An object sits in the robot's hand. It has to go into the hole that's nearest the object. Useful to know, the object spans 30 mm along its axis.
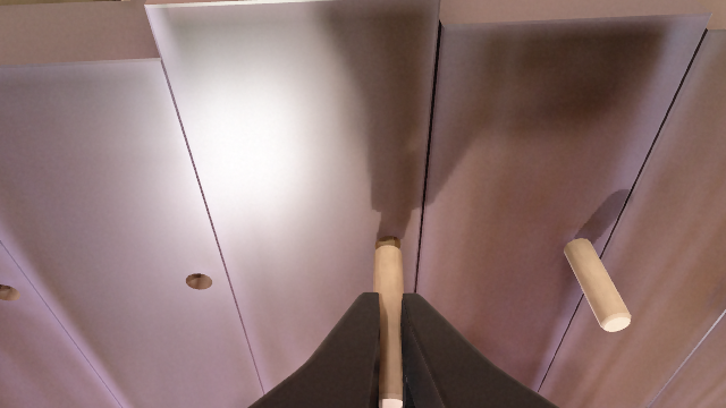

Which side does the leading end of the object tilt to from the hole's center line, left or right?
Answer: right

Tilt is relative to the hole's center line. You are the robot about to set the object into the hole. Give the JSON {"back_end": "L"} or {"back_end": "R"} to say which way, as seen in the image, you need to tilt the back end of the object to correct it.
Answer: {"back_end": "R"}

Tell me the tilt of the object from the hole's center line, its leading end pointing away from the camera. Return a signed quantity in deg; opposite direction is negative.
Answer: -4.7

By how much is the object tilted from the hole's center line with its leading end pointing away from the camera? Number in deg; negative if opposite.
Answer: -4.7

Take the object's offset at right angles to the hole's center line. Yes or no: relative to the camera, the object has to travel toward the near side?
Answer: No

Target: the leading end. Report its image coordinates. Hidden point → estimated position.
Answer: x=387, y=252

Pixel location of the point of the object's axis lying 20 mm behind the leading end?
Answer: x=389, y=346

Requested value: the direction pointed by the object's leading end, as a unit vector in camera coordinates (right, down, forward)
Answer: [0.02, -0.75, 0.66]

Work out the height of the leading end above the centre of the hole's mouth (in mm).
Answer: 2

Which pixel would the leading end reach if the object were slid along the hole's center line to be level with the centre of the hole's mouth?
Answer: x=386, y=243
